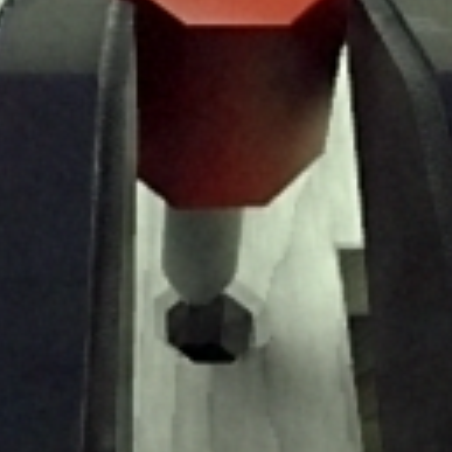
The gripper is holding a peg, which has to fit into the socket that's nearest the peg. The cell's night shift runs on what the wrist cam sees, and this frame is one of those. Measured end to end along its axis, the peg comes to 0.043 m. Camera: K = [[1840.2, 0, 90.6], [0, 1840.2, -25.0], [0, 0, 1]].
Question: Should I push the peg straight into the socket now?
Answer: No. Swing the peg's back end 8° away from the camera, pivoting on its leading end. Move the peg 0.0014 m right. Then slide it straight in.

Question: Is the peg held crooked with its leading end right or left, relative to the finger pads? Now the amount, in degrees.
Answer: Left, 3°

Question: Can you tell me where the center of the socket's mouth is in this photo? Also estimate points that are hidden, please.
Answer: (210, 319)

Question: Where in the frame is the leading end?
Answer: (196, 289)

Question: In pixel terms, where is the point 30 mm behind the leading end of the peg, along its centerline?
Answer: (218, 59)

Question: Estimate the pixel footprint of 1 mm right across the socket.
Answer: 12.5

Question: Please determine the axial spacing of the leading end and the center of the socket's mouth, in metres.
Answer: 0.0032 m

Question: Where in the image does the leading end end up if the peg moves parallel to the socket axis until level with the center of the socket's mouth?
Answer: (194, 314)

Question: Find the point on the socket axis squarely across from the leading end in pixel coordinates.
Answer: (213, 294)

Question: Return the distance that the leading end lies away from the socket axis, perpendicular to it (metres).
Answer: 0.0014 m
